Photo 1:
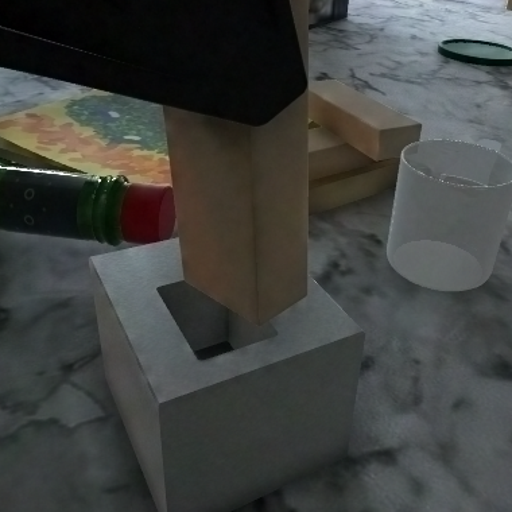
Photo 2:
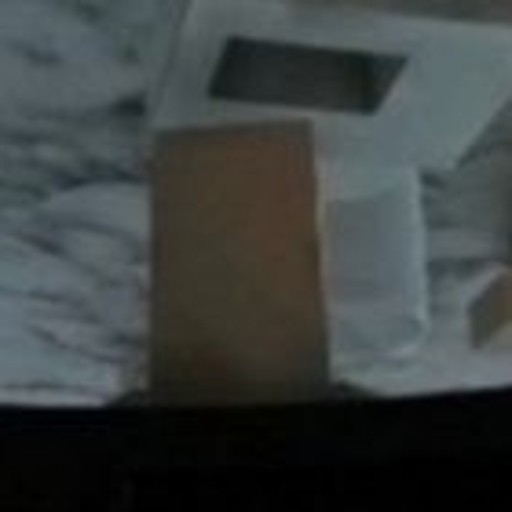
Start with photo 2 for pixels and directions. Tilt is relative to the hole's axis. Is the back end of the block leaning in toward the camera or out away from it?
toward

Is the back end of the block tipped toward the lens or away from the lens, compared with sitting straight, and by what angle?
Toward the lens, 2°

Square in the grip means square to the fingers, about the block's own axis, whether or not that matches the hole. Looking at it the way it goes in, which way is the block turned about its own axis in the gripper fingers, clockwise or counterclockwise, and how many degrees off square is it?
6° counterclockwise

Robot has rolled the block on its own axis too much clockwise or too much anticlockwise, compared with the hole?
anticlockwise

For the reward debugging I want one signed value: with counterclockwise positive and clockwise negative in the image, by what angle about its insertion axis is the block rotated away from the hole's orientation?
18°

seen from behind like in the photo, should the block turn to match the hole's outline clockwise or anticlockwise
clockwise

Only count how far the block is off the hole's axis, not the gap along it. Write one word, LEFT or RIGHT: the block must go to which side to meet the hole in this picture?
RIGHT

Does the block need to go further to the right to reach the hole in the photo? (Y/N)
Y

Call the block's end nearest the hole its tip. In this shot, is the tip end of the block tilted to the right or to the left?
It's tilted to the left.

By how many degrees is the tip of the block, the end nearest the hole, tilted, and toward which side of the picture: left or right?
3° to the left

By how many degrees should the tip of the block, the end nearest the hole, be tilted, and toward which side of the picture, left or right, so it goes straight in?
3° to the right
